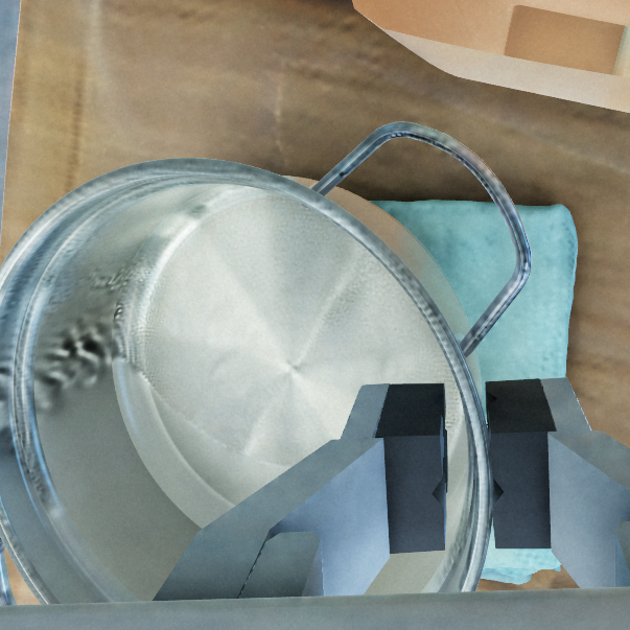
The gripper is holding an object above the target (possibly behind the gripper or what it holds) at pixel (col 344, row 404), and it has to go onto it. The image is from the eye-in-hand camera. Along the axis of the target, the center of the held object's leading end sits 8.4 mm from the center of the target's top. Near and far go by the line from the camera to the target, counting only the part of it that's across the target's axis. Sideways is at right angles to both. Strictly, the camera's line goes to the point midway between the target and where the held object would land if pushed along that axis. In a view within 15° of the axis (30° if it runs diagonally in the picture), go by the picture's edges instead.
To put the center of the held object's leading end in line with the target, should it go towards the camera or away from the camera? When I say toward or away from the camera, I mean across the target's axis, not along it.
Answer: Away

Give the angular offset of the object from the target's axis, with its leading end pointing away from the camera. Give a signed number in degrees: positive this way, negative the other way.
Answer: 1

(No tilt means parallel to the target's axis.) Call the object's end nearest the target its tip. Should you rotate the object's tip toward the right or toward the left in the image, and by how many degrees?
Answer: Toward the left, 7°

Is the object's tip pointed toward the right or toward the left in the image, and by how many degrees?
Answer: Toward the right, 7°
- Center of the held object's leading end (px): (294, 365)
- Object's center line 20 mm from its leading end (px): (238, 416)
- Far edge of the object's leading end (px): (213, 497)
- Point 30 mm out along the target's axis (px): (291, 507)
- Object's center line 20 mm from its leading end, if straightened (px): (248, 425)
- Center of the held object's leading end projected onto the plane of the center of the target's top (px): (309, 346)
